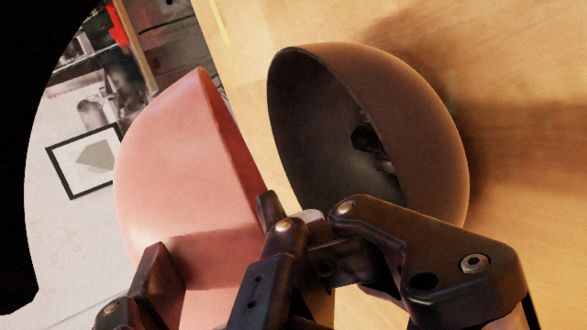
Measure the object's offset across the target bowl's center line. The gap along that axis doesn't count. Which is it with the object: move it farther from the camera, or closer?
Move it farther from the camera, 20.0 mm.
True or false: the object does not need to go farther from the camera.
False
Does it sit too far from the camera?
No.
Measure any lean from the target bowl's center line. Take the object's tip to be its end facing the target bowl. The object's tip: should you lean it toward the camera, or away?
away
